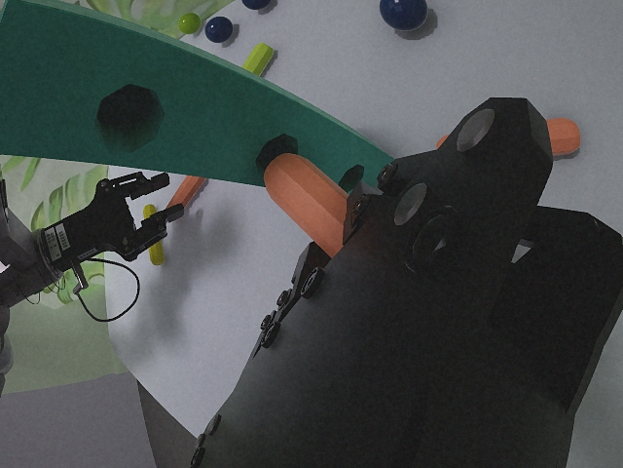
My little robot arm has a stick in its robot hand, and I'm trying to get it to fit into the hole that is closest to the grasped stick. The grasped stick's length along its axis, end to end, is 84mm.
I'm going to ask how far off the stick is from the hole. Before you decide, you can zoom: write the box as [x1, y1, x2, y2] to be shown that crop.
[190, 90, 380, 280]
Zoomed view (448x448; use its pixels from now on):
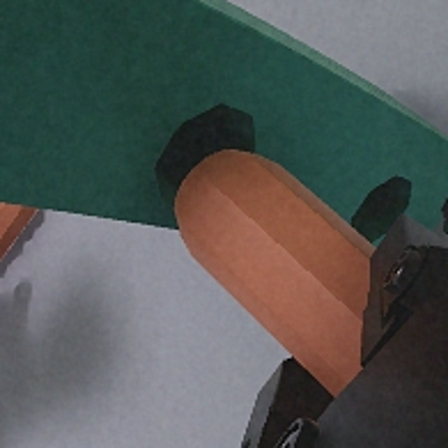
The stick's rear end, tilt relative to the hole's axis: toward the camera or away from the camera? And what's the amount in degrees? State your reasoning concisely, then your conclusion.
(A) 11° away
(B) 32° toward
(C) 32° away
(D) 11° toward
Leading end at [206, 183]
30 mm back along its center line: [339, 306]
If it were straight, that would be at [325, 300]
The difference has a component of 18.0 px away from the camera
At about 3.07 px/mm, that's 18.0 / 3.07 = 5.9 mm
Its rear end leans asin(5.9 / 30) = 11° that way, so its leading end points toward the camera
Answer: A
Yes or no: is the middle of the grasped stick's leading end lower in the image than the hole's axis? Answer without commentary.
Yes
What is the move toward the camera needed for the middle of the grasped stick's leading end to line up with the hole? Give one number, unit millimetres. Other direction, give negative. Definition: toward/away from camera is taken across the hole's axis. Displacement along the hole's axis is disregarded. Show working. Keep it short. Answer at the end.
Leading end at [206, 183], hole at [207, 158]
Gap along the axis ≈ 6.9 mm
Pushed straight in, it lands at [183, 161]
Its miss has a component of 14.7 px toward the camera
Scale that way ≈ 3.92 px/mm
Offset = 14.7 / 3.92 = 3.8 mm
Answer: -3.8
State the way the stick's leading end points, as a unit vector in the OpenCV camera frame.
[-0.69, -0.67, 0.26]
